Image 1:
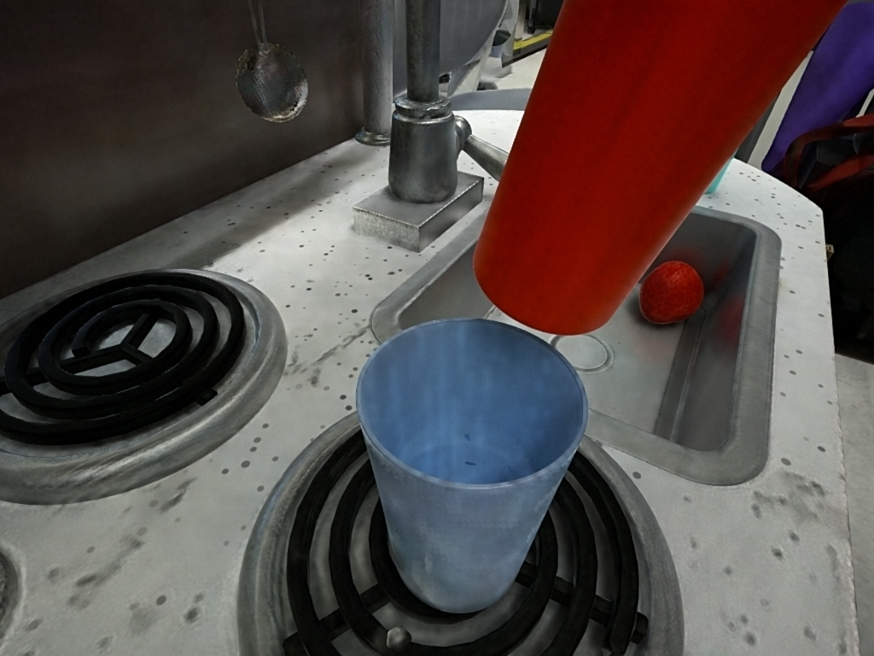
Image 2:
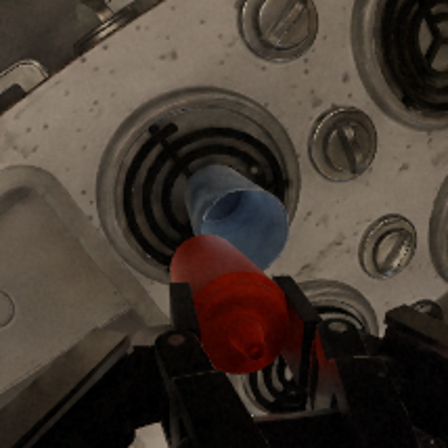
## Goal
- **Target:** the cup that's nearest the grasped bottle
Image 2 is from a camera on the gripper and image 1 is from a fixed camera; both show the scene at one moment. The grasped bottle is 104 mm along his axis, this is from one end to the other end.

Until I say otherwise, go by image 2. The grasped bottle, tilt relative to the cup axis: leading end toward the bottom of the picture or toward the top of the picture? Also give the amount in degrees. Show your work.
Leading end at (205, 268)
50 mm back along its center line: (223, 297)
If it were straight, that would be at (235, 324)
The difference has a component of 26.0 px toward the top of the picture
At about 2.3 px/mm, that's 26.0 / 2.3 = 11.3 mm
Its back end leans asin(11.3 / 50) = 13° that way, so its leading end points toward the bottom of the picture
=> 13° down
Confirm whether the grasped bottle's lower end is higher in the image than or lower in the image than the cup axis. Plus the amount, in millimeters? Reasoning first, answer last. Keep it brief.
Leading end at (205, 268), cup at (244, 234)
Gap along the axis ≈ 14.2 mm
Pushed straight in, it lands at (198, 256)
Its miss has a component of 19.6 px toward the bottom of the picture
Scale that way ≈ 1.87 px/mm
Offset = 19.6 / 1.87 = 10.5 mm
=> 10.5 mm lower
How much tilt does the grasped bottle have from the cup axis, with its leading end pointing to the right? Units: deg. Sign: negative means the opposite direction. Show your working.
Leading end at (205, 268)
50 mm back along its center line: (223, 297)
If it were straight, that would be at (235, 324)
The difference has a component of 13.2 px to the left
At about 2.55 px/mm, that's 13.2 / 2.55 = 5.2 mm
Its back end leans asin(5.2 / 50) = 6° that way, so its leading end points to the right
=> 6
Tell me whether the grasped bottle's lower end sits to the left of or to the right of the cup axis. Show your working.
Leading end at (205, 268), cup at (244, 234)
Gap along the axis ≈ 14.2 mm
Pushed straight in, it lands at (198, 256)
Its miss has a component of 44.9 px to the left
Scale that way ≈ 1.95 px/mm
Offset = 44.9 / 1.95 = 23.0 mm
=> Left
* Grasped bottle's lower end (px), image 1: (542, 281)
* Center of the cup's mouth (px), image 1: (471, 388)
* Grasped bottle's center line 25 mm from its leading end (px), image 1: (593, 185)
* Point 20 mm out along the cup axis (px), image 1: (478, 313)
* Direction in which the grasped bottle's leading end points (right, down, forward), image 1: [-0.22, 0.64, 0.74]
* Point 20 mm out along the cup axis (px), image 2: (257, 250)
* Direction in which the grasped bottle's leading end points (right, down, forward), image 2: [-0.03, -0.21, 0.98]
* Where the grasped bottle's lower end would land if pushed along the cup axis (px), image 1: (532, 329)
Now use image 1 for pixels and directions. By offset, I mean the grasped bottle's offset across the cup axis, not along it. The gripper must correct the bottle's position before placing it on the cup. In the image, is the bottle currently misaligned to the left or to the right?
To the right
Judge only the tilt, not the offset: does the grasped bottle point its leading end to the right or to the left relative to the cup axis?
Left
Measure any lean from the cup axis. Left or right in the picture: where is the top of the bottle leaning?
Right
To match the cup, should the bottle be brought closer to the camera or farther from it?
Closer
